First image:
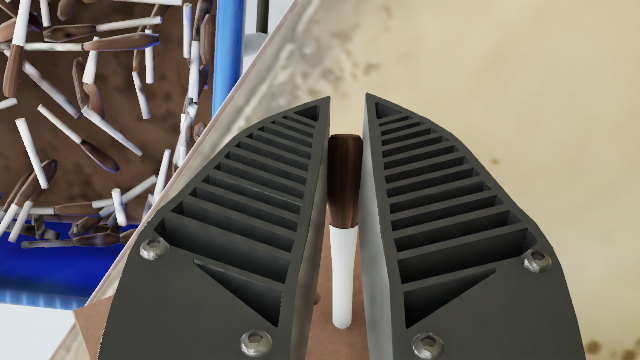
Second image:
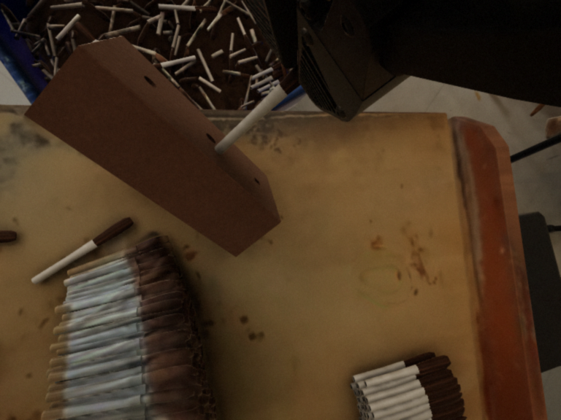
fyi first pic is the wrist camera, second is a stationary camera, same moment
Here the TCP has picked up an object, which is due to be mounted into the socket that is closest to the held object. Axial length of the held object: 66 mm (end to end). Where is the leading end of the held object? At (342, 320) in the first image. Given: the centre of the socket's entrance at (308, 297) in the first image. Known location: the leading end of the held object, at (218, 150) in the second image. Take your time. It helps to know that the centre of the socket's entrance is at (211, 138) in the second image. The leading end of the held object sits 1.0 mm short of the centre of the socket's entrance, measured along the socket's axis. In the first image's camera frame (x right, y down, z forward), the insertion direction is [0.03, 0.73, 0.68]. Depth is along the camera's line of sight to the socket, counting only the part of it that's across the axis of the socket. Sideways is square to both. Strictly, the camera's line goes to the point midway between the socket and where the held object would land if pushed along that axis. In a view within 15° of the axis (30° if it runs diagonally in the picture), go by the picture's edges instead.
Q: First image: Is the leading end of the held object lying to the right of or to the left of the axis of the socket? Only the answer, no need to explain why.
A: right

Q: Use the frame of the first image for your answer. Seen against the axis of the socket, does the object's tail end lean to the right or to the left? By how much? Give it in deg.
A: right, 1°

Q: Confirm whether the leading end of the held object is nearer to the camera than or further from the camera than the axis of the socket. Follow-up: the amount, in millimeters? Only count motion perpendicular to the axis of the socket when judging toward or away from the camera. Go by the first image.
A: nearer, 8.3 mm

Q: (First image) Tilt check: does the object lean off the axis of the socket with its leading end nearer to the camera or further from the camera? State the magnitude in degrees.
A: further, 7°

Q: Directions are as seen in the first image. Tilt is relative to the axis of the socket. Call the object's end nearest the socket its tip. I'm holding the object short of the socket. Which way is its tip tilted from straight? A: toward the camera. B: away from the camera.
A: B
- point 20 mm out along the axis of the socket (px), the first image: (305, 244)
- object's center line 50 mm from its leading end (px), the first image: (343, 192)
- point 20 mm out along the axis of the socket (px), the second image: (240, 110)
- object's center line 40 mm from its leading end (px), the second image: (283, 89)
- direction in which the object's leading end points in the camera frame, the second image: [-0.75, 0.56, 0.36]
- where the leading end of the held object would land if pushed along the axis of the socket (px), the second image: (216, 152)
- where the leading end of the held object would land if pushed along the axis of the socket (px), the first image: (342, 323)

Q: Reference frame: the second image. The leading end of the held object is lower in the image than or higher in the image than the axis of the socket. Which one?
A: lower

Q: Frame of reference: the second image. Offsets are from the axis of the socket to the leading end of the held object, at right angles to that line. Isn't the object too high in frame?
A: No
